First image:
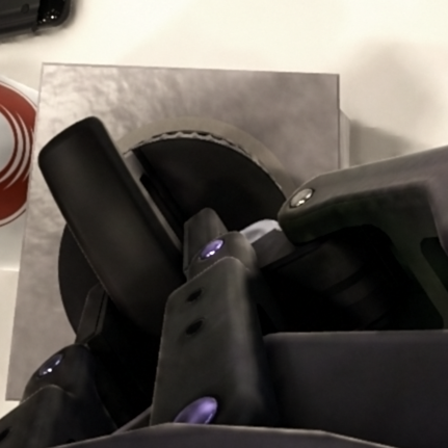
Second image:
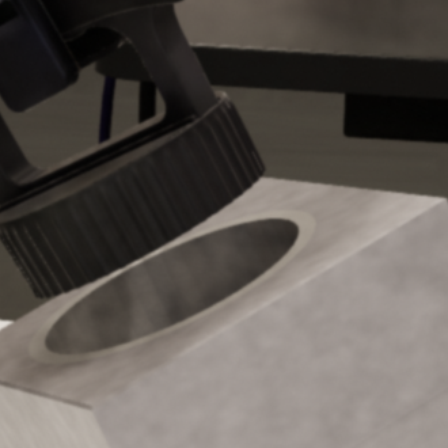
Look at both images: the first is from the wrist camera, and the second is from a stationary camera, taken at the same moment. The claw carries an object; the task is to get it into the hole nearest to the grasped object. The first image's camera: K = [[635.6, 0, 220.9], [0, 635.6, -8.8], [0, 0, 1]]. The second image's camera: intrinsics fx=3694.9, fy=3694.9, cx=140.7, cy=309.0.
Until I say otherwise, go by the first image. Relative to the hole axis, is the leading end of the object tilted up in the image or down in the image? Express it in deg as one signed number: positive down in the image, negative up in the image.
-7
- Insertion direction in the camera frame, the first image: [-0.02, 0.25, 0.97]
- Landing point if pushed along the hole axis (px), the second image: [175, 284]
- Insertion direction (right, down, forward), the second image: [0.42, 0.87, 0.26]
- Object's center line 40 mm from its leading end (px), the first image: [180, 283]

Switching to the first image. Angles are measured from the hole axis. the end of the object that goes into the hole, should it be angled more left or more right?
right
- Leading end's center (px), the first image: [182, 242]
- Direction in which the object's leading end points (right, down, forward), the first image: [-0.05, 0.13, 0.99]

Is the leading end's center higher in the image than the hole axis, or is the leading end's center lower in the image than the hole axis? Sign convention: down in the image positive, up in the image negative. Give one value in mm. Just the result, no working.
-0.9

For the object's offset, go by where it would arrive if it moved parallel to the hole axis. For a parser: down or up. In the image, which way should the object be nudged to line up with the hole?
down
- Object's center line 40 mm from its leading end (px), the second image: [74, 97]
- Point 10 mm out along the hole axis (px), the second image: [155, 251]
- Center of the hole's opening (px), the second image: [171, 285]
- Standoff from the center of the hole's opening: 15.3 mm
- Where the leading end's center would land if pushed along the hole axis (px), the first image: [184, 236]
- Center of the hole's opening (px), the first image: [186, 239]
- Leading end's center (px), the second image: [150, 232]
